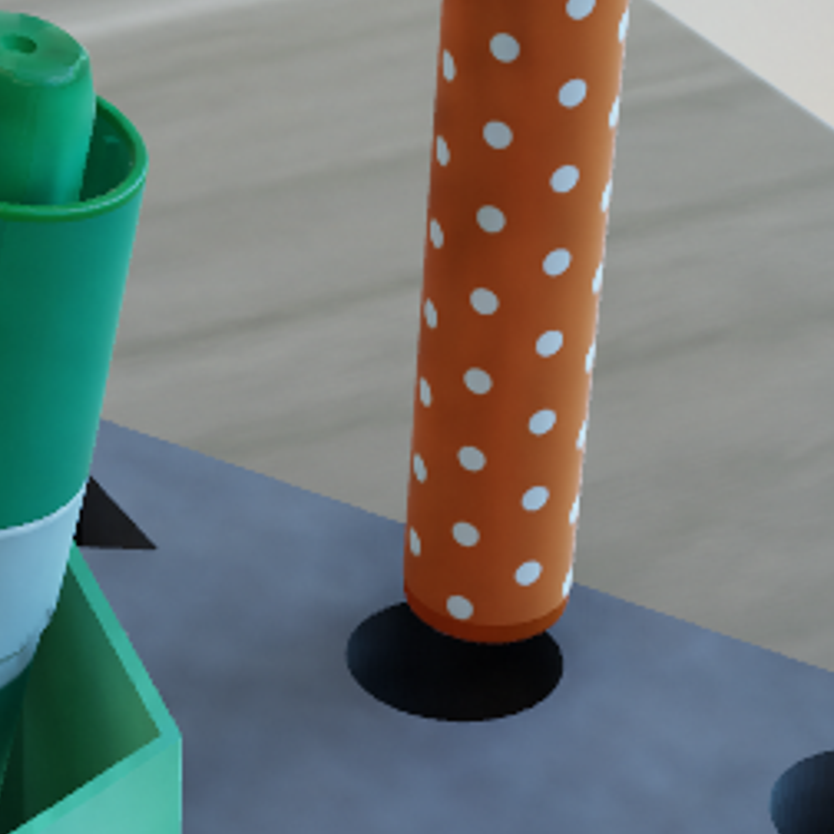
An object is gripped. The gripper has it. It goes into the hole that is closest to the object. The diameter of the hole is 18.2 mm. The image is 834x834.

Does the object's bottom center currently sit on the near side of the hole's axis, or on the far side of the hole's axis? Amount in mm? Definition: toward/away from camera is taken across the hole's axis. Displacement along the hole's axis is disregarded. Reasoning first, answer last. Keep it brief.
Bottom at [484, 596], hole at [454, 658]
Gap along the axis ≈ 3.2 mm
Pushed straight in, it lands at [483, 627]
Its miss has a component of 32.7 px to the far side
Scale that way ≈ 6.7 px/mm
Offset = 32.7 / 6.7 = 4.9 mm
Answer: 4.9 mm to the far side
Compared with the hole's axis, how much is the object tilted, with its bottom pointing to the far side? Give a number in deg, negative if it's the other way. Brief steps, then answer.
Bottom at [484, 596]
50 mm back along its center line: [528, 86]
If it were straight, that would be at [516, 66]
The difference has a component of 17.6 px to the near side
At about 5.58 px/mm, that's 17.6 / 5.58 = 3.2 mm
Its tail end leans asin(3.2 / 50) = 4° that way, so its bottom points to the far side
Answer: 4
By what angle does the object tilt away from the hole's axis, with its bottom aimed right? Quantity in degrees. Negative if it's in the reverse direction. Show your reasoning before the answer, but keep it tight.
Bottom at [484, 596]
50 mm back along its center line: [528, 86]
If it were straight, that would be at [516, 66]
The difference has a component of 12.9 px right
At about 12.96 px/mm, that's 12.9 / 12.96 = 1.0 mm
Its tail end leans asin(1.0 / 50) = 1° that way, so its bottom points left
Answer: -1
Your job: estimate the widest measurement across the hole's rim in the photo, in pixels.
218
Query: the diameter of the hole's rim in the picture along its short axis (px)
124
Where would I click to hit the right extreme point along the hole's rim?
[563, 665]
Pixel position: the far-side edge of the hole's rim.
[458, 597]
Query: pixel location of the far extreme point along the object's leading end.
[487, 547]
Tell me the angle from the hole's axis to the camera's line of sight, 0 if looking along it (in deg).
55
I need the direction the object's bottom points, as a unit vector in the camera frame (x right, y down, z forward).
[0.01, 0.84, 0.54]
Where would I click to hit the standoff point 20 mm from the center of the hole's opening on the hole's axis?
[465, 456]
